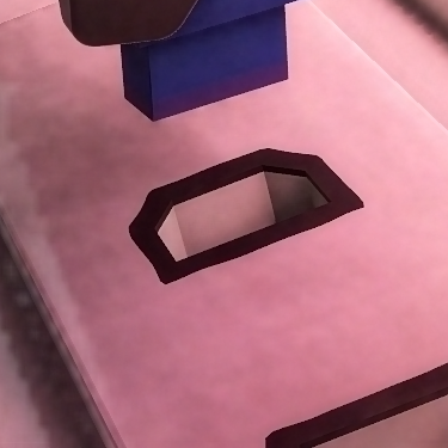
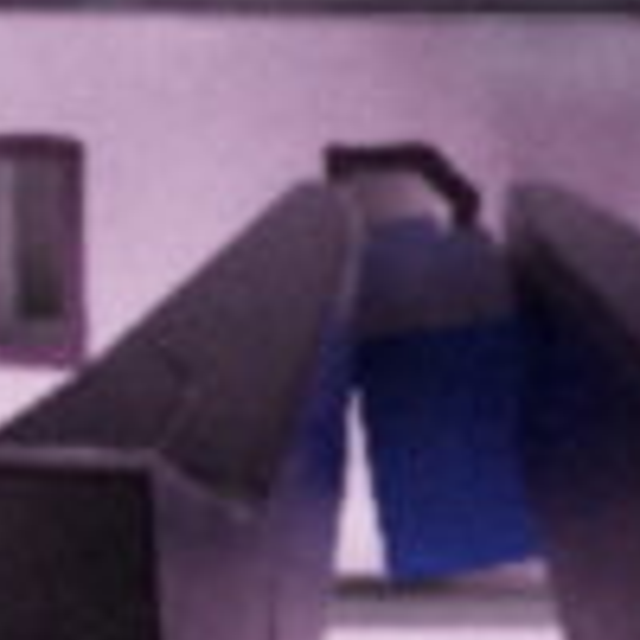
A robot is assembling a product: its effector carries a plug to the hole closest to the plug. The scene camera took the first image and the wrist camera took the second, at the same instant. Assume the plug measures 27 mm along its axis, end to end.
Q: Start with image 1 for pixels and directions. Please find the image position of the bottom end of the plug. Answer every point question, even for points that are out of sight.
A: (201, 84)
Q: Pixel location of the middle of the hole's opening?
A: (234, 206)
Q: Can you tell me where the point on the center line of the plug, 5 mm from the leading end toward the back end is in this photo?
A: (199, 44)
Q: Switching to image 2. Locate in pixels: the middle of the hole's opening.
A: (399, 262)
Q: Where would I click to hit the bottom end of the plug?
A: (422, 302)
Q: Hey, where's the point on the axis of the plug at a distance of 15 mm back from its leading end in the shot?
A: (436, 382)
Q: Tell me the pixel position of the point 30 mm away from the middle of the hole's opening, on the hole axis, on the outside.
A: (409, 343)
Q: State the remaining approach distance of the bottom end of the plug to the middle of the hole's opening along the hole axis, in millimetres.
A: 16 mm
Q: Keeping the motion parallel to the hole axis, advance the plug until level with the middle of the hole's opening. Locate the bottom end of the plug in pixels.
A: (415, 264)
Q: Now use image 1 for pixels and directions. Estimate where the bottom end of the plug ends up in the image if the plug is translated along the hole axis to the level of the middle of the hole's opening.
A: (230, 198)
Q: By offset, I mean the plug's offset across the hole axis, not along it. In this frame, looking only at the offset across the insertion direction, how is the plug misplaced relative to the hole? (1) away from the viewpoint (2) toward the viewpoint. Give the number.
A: 1
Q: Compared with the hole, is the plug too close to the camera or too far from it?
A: Too far
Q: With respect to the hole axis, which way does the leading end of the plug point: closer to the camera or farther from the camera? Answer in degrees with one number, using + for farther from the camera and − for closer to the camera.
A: -5
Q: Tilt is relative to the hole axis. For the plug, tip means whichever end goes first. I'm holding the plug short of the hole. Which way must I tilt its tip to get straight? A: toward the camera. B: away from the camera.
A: B
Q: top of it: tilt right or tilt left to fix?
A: left
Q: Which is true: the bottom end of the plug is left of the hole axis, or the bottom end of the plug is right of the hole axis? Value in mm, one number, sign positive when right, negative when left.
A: 0
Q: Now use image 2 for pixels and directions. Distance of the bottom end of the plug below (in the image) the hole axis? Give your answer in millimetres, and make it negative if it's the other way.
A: 0
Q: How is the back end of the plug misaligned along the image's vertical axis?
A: Tilted down
